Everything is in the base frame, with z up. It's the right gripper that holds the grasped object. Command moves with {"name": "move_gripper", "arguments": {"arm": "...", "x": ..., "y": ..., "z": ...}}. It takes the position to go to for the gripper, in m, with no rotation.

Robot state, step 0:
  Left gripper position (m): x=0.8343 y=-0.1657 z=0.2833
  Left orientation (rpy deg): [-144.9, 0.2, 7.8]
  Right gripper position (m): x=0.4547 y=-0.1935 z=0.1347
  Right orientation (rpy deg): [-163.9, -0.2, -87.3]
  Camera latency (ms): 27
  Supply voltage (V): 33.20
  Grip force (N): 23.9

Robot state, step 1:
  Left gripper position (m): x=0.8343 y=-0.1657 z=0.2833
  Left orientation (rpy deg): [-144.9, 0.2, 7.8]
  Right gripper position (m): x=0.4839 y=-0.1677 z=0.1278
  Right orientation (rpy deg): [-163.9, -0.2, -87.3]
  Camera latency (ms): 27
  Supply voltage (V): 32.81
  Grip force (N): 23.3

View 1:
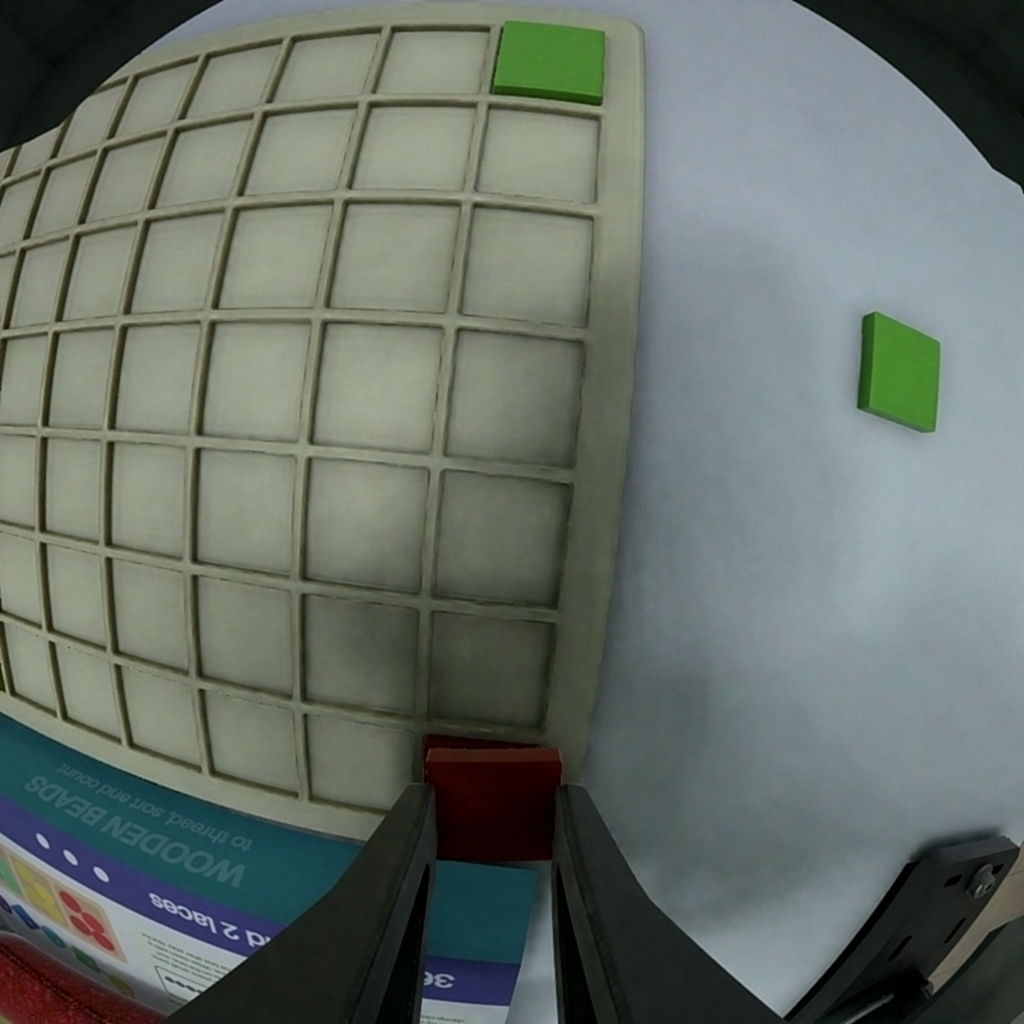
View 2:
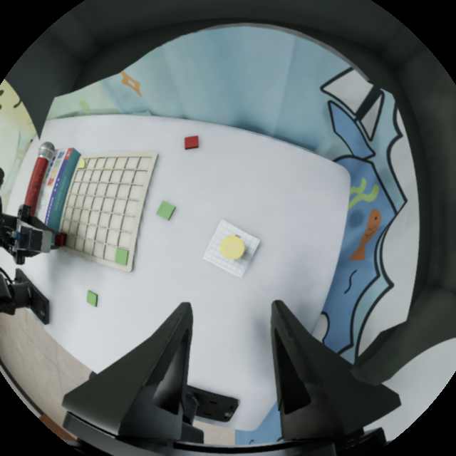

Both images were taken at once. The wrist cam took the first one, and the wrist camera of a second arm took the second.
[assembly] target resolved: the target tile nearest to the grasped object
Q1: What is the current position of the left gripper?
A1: x=0.8343 y=-0.1657 z=0.2833
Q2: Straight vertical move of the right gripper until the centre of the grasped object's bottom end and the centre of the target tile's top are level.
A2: {"name": "move_gripper", "arguments": {"arm": "right", "x": 0.4839, "y": -0.1677, "z": 0.1160}}
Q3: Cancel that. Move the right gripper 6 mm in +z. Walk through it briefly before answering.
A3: Now at x=0.4839 y=-0.1677 z=0.1278
Move by x=0.0000 y=0.0000 z=0.0060
x: 0.4839 + 0.0000 = 0.4839
y: -0.1677 + 0.0000 = -0.1677
z: 0.1278 + 0.0060 = 0.1338
So: {"name": "move_gripper", "arguments": {"arm": "right", "x": 0.4839, "y": -0.1677, "z": 0.1338}}
